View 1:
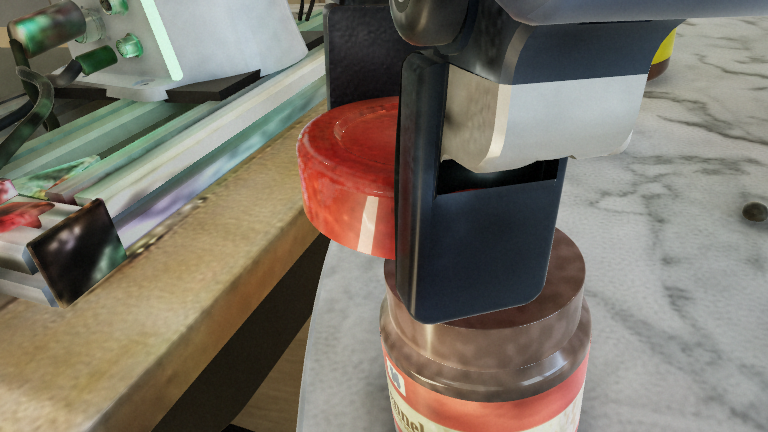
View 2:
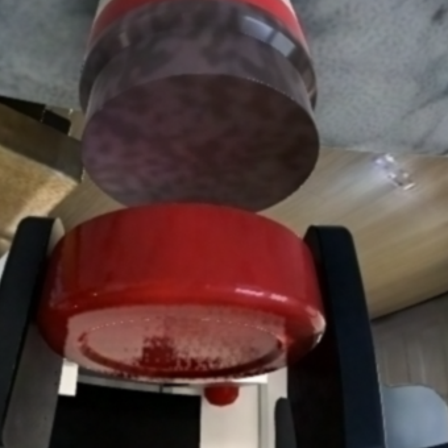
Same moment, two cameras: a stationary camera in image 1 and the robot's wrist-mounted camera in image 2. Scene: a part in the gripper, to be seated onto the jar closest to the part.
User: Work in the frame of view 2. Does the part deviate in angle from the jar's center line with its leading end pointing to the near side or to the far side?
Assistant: Far side

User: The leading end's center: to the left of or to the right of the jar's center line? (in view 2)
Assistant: Left

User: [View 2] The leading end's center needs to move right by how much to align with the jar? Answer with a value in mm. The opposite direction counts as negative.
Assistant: 3

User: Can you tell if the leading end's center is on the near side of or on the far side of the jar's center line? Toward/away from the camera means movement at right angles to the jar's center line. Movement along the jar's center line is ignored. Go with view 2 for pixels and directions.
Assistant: Far side

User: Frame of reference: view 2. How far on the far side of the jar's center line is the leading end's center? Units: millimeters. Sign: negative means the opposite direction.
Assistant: 10

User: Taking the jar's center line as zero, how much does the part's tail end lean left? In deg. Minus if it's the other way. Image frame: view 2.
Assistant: 0
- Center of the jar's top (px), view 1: [480, 259]
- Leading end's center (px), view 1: [421, 195]
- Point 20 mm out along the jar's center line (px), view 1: [479, 171]
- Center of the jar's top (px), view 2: [200, 165]
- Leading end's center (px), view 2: [181, 281]
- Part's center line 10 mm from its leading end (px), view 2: [180, 338]
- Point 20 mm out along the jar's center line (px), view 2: [201, 280]
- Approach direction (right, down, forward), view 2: [0.05, -0.82, 0.58]
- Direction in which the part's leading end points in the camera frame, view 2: [0.05, -0.74, 0.67]
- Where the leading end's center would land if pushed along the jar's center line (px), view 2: [183, 198]
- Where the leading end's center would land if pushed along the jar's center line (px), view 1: [427, 265]

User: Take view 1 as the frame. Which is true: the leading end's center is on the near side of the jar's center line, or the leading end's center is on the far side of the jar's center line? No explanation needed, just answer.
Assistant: Near side

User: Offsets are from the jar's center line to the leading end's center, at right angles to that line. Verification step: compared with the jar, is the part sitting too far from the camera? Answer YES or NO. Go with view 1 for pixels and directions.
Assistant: NO
